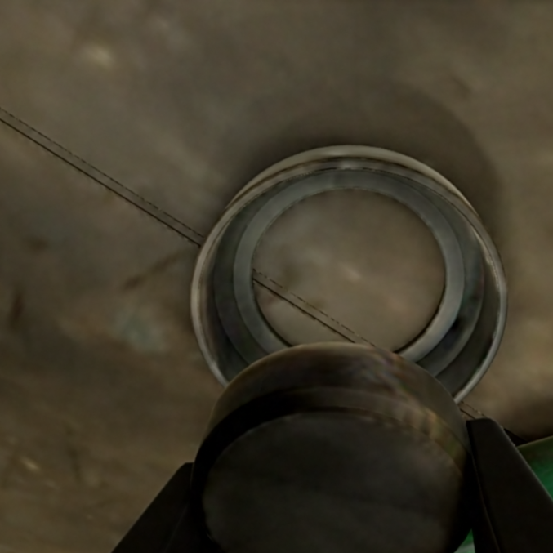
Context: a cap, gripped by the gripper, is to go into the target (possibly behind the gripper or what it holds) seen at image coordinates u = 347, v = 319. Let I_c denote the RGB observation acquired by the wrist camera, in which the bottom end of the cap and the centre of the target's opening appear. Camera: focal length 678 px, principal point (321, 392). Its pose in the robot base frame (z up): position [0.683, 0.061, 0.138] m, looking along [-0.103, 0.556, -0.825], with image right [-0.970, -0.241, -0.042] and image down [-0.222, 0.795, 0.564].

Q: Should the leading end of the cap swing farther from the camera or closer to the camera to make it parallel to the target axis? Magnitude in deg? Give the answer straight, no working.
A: Farther, 1.4°
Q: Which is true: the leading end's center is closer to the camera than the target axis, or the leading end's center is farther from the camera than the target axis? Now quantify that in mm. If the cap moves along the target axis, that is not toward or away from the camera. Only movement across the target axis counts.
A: Closer, 11.5 mm
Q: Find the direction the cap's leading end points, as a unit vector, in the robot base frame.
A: [-0.01, -0.03, -1.00]
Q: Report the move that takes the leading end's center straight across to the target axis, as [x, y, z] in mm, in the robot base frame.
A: [-3.7, 10.9, 0.0]
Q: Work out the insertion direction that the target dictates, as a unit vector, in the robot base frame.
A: [0.00, 0.00, -1.00]
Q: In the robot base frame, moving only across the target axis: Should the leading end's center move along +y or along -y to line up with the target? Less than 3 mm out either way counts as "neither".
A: +y
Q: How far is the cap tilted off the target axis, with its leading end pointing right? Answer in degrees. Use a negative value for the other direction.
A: 0.7
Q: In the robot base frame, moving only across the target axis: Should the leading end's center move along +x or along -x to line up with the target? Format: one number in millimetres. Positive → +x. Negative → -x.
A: -3.7
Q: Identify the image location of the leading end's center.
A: (336, 450)
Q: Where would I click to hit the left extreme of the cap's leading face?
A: (207, 444)
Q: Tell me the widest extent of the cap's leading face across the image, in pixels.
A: 261 px
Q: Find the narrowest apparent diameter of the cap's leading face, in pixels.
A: 199 px
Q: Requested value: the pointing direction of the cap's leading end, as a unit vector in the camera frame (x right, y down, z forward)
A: [0.05, -0.58, 0.81]
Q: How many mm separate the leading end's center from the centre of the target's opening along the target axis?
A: 54.9 mm
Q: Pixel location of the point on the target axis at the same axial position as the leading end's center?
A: (342, 518)
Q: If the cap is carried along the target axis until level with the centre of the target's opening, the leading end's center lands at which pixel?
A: (343, 265)
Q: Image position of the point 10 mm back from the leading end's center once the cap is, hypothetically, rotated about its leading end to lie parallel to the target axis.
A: (334, 507)
